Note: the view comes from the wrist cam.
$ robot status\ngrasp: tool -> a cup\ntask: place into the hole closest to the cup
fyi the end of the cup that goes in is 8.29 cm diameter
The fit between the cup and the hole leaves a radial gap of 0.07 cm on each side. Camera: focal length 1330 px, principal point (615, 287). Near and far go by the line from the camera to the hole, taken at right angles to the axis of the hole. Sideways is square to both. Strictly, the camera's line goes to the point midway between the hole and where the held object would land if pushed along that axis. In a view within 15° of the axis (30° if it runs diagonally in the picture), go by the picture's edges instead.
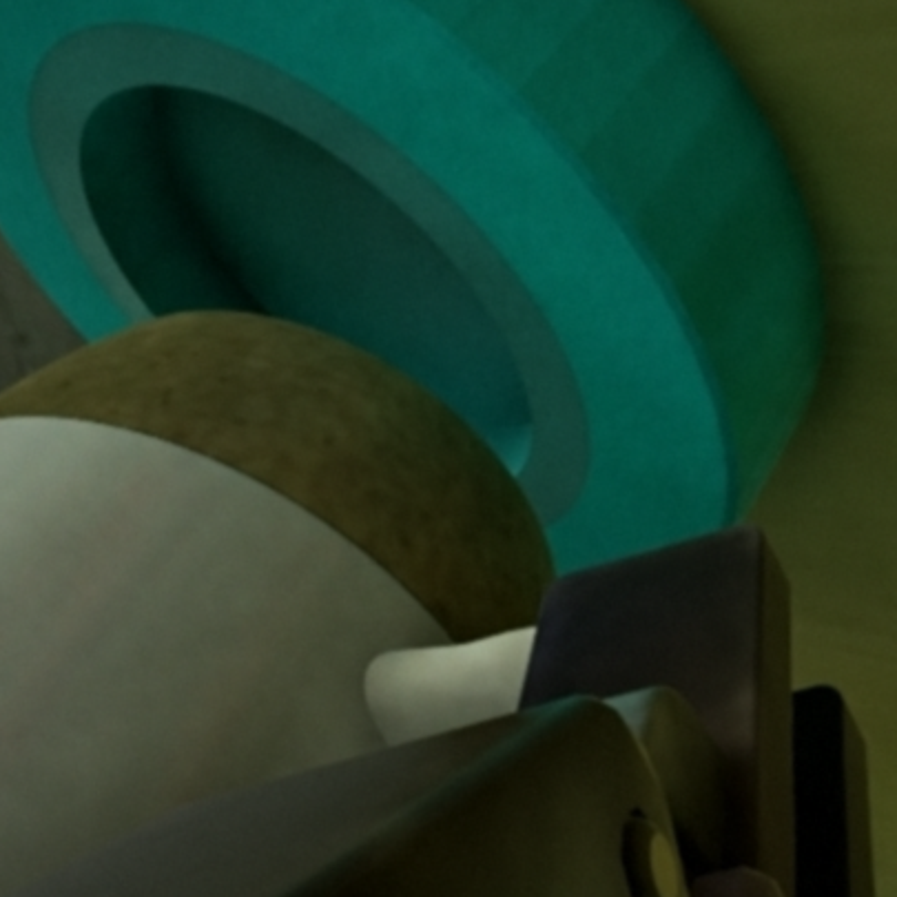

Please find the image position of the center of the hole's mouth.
(298, 312)
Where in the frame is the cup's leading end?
(311, 527)
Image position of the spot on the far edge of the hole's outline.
(237, 398)
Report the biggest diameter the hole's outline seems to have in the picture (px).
557
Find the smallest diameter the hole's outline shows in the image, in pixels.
252
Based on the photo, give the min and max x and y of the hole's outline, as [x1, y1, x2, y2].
[79, 85, 531, 497]
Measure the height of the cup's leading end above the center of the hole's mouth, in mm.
27.6
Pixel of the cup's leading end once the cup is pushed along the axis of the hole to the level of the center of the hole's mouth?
(422, 389)
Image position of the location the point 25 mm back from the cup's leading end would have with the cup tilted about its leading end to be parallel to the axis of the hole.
(192, 674)
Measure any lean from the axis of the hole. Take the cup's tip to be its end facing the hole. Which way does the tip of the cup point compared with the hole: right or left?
Left
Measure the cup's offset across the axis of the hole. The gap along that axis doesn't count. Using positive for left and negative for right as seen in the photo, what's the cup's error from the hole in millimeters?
-22.0 mm
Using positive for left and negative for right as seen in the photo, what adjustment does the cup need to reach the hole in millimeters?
+22.0 mm
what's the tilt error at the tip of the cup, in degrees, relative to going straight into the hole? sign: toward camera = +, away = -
-17°
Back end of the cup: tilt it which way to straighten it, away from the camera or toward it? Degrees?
Away from the camera, 17°
